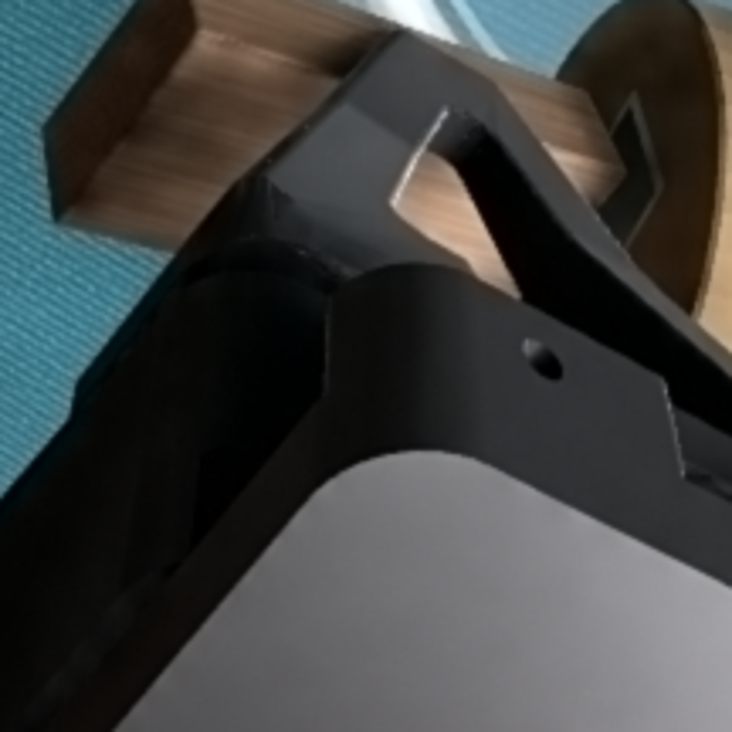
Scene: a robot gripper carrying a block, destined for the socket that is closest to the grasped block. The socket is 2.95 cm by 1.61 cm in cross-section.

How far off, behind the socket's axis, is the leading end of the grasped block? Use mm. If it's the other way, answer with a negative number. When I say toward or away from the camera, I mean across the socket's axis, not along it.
+0.2
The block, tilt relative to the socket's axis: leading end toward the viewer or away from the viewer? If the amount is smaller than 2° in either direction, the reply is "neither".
Away
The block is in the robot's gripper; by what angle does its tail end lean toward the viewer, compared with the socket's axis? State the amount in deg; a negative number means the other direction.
+17.9
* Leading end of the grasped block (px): (540, 211)
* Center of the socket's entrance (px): (588, 238)
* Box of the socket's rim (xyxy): [527, 102, 656, 378]
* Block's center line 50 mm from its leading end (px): (190, 104)
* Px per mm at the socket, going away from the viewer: 3.4
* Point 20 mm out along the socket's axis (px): (438, 196)
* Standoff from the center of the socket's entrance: 6.8 mm
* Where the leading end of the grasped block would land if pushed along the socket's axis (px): (590, 225)
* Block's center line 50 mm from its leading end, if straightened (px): (144, 96)
